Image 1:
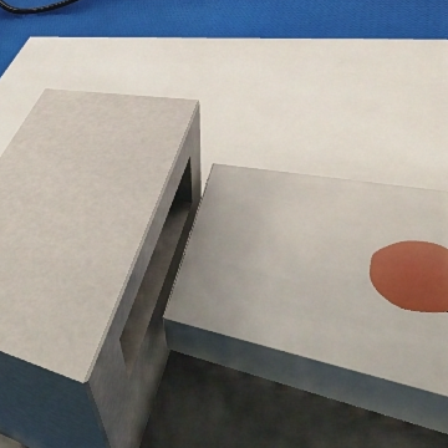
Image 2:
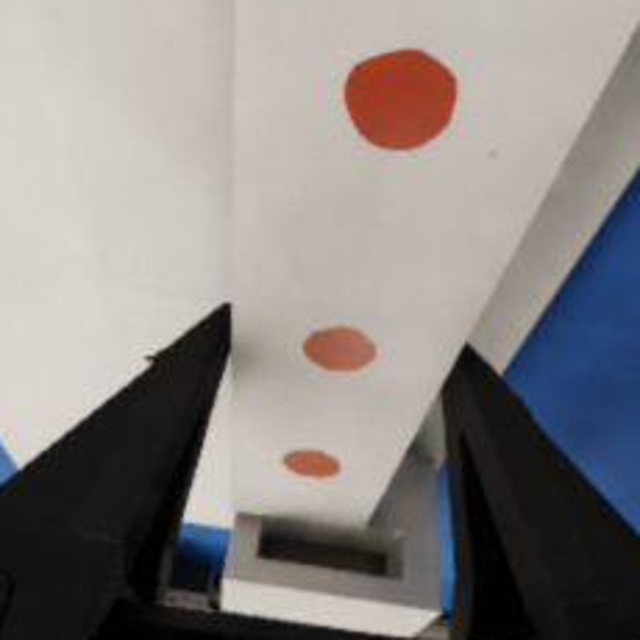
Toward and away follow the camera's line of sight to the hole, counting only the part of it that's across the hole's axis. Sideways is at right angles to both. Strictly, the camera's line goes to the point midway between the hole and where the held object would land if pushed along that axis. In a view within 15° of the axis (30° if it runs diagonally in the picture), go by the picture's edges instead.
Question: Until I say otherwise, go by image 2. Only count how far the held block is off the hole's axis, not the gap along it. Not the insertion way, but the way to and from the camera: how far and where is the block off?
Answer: 10.4 mm too far from the camera
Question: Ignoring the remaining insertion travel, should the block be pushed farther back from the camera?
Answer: No.
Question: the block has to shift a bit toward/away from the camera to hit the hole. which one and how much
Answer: toward, 10.4 mm
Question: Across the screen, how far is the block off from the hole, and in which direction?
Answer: 18.4 mm to the left
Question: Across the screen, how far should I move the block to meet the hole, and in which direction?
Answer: 18.4 mm to the right
